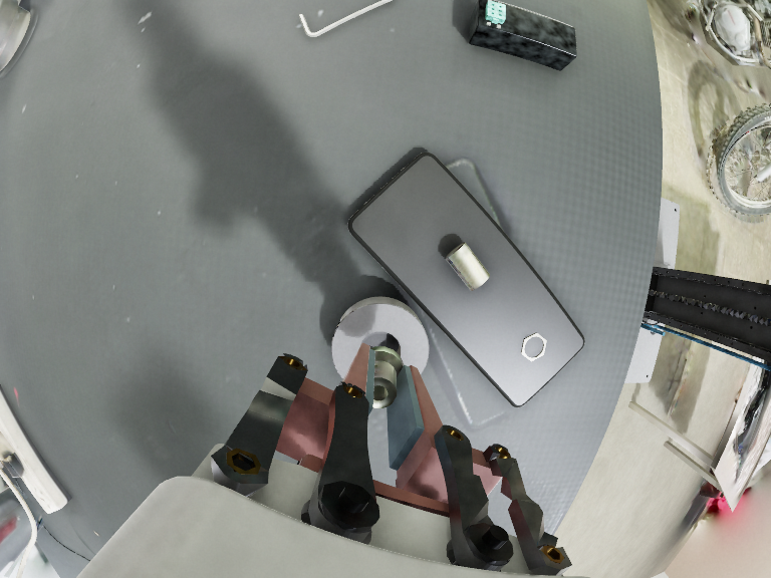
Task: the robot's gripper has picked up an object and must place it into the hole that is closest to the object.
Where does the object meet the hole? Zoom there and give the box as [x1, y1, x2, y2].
[320, 300, 430, 410]
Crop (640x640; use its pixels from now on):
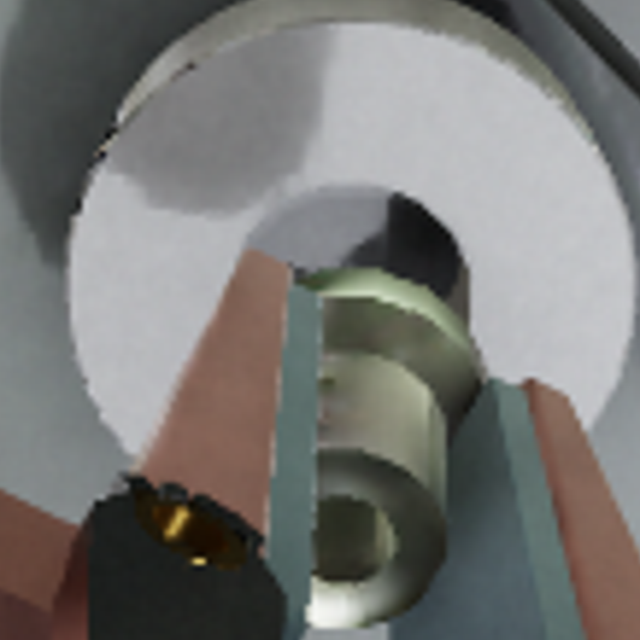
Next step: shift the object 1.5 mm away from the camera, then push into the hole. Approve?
Not yet. Tilt the object's back end 3° right and 3° toward the camera, pivoting on its leading end. Then make that move, and guide it straight in.
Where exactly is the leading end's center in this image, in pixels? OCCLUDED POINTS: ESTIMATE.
[353, 394]
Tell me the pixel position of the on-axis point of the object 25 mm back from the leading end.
[340, 527]
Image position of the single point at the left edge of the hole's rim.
[227, 301]
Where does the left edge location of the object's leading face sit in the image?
[215, 394]
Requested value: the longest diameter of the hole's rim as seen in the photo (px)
245 px
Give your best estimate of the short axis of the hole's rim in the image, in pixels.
224 px
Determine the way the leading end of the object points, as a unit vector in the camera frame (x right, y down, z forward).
[0.03, -0.19, 0.98]
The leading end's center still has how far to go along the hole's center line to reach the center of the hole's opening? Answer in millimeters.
31.2 mm
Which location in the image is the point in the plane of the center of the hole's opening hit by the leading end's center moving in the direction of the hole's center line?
[349, 284]
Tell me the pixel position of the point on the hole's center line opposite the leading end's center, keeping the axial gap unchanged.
[354, 410]
